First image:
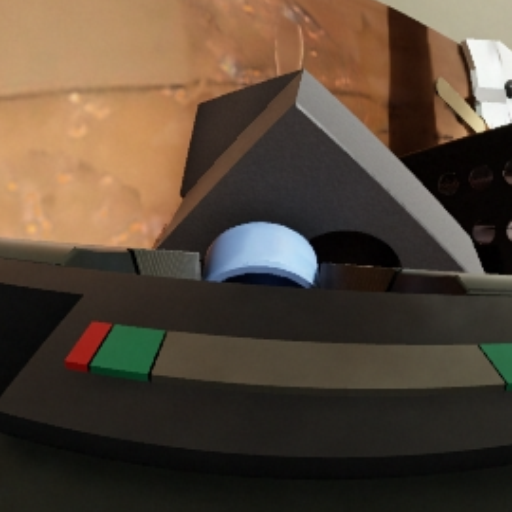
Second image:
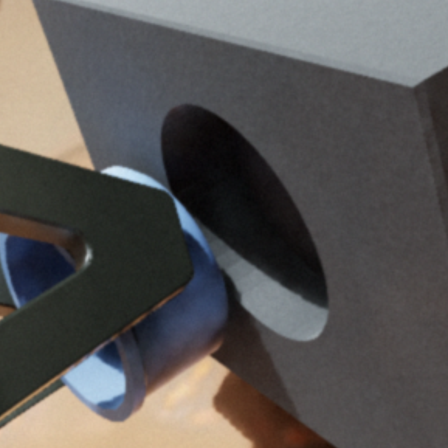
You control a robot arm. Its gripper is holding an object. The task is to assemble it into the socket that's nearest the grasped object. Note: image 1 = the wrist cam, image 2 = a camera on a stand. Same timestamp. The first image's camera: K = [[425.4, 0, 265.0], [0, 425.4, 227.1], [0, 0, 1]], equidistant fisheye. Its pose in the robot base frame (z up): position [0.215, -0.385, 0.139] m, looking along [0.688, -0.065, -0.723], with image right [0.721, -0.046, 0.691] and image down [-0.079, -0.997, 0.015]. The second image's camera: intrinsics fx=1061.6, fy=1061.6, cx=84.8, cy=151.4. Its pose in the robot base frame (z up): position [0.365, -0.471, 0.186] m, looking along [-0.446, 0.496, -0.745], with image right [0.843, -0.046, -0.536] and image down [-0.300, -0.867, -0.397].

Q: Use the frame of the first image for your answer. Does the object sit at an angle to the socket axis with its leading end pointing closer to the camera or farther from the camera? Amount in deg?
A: 1 degree closer

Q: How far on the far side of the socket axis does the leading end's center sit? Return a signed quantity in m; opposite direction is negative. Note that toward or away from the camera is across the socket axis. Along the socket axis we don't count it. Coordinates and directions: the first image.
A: -0.0046

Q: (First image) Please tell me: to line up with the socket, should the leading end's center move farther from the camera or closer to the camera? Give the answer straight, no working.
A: farther

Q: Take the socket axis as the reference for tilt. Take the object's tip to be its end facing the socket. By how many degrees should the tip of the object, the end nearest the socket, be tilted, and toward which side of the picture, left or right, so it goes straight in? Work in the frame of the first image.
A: 7° to the right

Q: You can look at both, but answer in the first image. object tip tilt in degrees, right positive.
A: -7

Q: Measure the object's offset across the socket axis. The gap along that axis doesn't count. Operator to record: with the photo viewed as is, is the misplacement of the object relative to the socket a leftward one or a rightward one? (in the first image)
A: Leftward

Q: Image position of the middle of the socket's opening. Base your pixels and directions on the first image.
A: (344, 279)

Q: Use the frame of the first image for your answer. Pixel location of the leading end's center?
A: (260, 264)

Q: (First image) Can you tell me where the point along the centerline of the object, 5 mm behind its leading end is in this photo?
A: (260, 276)

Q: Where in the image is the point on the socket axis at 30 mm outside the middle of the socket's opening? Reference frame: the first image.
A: (343, 359)

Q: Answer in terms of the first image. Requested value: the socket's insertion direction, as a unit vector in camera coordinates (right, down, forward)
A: [0.14, -0.57, 0.81]

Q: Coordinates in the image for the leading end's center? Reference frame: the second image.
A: (166, 255)

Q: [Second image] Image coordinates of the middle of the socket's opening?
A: (238, 223)

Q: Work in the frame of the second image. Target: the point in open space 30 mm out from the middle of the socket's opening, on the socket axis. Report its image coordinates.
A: (47, 336)

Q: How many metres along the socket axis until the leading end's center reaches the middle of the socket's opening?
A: 0.0024 m

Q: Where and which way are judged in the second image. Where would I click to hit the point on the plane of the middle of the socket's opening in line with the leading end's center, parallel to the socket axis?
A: (178, 247)

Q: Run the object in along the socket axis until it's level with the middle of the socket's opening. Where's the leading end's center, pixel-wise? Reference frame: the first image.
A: (262, 259)
